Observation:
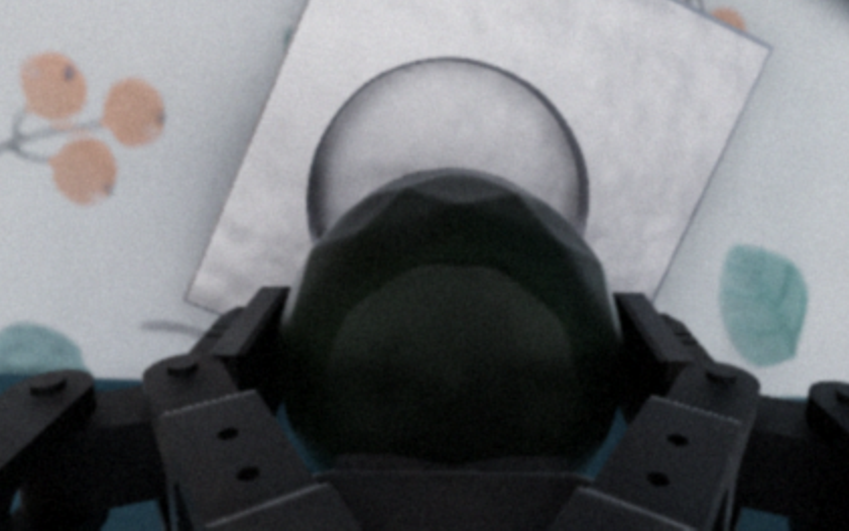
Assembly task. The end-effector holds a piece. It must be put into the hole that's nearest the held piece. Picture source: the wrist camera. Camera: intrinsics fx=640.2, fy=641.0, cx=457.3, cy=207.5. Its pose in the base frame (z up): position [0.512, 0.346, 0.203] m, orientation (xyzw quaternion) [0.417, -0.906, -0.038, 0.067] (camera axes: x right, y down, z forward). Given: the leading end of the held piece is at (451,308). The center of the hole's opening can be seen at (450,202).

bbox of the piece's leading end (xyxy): [312, 168, 591, 446]
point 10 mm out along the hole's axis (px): (452,207)
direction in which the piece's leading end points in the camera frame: [-0.01, -0.05, 1.00]
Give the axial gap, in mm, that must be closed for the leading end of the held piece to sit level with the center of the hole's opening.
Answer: Hard to tell when looking along the axis: about 0 to 13 mm. A look from the side would help.
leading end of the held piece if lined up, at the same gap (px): (451,205)
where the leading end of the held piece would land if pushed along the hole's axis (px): (449,302)
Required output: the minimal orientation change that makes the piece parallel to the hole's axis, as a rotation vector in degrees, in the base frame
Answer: [0, -6, 0]
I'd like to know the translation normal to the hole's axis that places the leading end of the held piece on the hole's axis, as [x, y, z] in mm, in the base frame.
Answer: [22.1, -18.8, 0.0]
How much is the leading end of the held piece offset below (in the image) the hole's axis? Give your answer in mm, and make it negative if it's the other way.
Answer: +29.0
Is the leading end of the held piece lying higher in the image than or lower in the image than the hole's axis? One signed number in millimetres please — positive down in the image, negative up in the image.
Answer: +29.0
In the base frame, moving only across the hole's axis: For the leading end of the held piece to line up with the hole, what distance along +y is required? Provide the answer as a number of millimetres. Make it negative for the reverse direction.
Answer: -18.8
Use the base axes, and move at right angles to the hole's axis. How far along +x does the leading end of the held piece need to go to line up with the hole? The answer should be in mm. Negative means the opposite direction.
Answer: +22.1
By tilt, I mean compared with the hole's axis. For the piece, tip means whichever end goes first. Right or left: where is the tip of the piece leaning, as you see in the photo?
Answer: right
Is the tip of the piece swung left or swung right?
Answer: It's swung right.
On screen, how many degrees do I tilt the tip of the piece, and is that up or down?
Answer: 5°, up
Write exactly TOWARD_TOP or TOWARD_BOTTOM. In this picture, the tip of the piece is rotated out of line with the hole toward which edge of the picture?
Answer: TOWARD_BOTTOM
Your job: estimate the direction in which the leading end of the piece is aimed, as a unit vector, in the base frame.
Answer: [-0.11, -0.01, -0.99]
